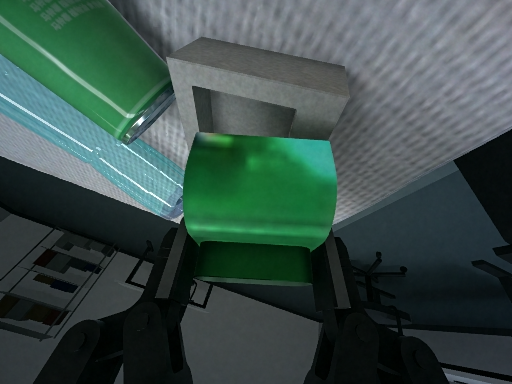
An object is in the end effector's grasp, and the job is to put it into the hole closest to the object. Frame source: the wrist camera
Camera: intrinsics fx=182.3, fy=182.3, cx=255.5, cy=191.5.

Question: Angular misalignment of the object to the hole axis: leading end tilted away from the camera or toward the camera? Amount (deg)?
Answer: Toward, 4°
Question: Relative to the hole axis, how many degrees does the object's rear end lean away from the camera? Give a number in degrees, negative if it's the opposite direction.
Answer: 4
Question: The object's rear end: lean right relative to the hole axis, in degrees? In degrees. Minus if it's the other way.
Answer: 13
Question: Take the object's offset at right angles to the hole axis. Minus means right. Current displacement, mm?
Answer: -19.2 mm
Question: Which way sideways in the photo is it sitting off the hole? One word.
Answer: right
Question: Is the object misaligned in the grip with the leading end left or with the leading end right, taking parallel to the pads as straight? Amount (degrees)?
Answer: 0°
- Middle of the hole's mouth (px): (241, 142)
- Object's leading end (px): (259, 176)
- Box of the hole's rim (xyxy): [191, 85, 297, 181]
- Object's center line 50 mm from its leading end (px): (254, 264)
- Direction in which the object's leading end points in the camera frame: [0.05, -0.86, 0.51]
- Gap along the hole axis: 28.6 mm
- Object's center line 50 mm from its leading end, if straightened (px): (232, 256)
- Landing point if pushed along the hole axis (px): (268, 147)
